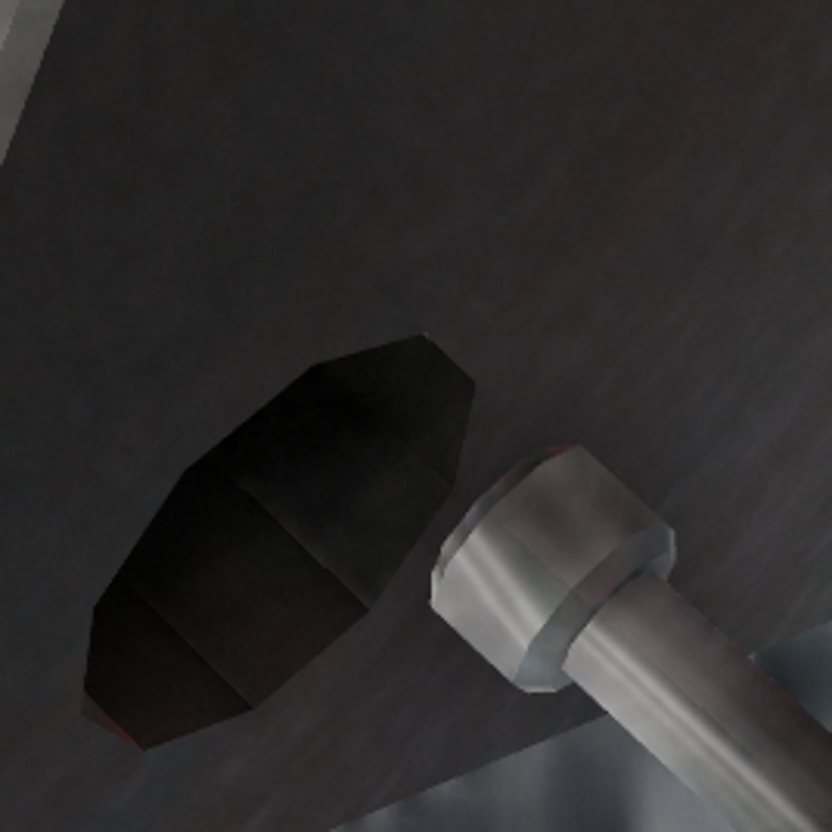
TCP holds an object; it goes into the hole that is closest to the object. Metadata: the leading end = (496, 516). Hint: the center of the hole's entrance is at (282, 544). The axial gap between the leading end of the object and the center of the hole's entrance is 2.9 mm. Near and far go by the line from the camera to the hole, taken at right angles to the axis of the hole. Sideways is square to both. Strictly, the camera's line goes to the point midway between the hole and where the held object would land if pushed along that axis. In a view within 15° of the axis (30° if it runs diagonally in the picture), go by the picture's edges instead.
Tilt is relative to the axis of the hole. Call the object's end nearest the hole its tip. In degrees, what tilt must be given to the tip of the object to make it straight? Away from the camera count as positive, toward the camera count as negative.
+8°

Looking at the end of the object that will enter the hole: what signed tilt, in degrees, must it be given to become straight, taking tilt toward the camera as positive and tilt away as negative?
-8°

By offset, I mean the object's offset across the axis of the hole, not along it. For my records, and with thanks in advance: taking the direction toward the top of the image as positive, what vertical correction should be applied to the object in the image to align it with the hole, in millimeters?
-3.2 mm

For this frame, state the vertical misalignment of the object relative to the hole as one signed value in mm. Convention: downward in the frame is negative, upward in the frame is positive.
+3.2 mm
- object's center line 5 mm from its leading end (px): (688, 693)
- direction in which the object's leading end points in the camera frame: [-0.72, -0.63, 0.28]
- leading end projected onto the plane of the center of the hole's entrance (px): (393, 420)
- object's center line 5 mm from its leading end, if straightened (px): (680, 686)
